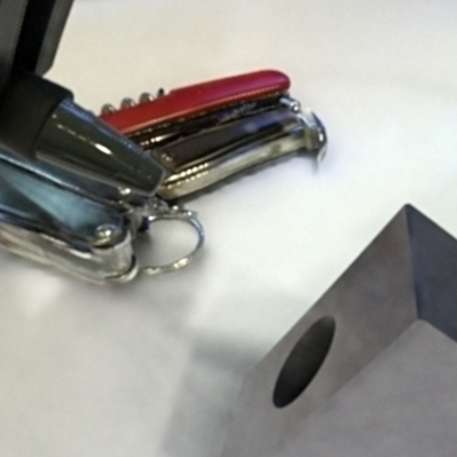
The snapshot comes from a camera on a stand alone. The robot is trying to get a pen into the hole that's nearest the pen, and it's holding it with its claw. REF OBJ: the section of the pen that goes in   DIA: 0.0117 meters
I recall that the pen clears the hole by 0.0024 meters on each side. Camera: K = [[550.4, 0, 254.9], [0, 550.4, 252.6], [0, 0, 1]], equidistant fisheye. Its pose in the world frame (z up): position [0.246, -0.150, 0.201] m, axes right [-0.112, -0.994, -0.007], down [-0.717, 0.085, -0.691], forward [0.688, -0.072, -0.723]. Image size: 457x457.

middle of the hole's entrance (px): x=302, y=361
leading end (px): x=159, y=184
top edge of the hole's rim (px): x=331, y=315
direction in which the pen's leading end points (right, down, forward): [0.87, 0.47, 0.15]
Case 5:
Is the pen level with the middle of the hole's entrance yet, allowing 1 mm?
no
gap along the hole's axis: 32.1 mm
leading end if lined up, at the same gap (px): x=121, y=247
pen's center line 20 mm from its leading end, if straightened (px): x=43, y=109
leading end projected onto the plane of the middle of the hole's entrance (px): x=348, y=306
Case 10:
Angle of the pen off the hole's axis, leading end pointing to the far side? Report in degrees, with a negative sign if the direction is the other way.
0.3
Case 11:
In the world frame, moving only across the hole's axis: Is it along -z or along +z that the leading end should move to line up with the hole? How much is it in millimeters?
-z, 8.6 mm
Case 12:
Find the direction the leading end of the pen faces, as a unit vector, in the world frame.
[-0.33, -0.83, -0.44]
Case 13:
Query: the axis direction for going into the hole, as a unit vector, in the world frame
[-0.38, -0.79, -0.48]
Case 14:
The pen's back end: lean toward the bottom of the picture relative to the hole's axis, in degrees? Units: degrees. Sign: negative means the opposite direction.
4.4
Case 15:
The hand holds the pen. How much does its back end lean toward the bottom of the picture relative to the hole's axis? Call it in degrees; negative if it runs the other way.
4.4
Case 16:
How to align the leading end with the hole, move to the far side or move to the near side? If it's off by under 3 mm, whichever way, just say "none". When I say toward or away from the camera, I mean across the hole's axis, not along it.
far side
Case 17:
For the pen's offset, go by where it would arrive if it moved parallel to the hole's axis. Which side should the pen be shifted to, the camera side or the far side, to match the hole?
The far side, 4.3 mm.
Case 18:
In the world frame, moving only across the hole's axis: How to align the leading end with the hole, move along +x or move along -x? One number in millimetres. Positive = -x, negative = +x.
3.1
